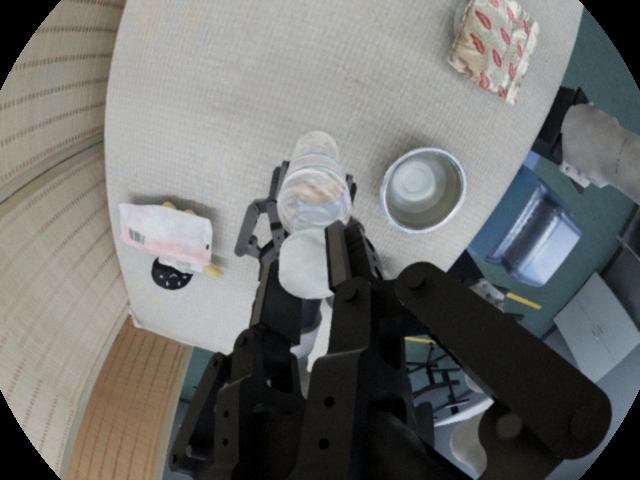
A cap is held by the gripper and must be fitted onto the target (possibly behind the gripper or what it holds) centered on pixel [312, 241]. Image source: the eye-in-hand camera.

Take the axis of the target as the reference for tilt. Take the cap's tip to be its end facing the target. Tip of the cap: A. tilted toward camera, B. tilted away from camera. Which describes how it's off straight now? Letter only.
A
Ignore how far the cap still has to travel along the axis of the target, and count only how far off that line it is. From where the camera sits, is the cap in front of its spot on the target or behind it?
in front
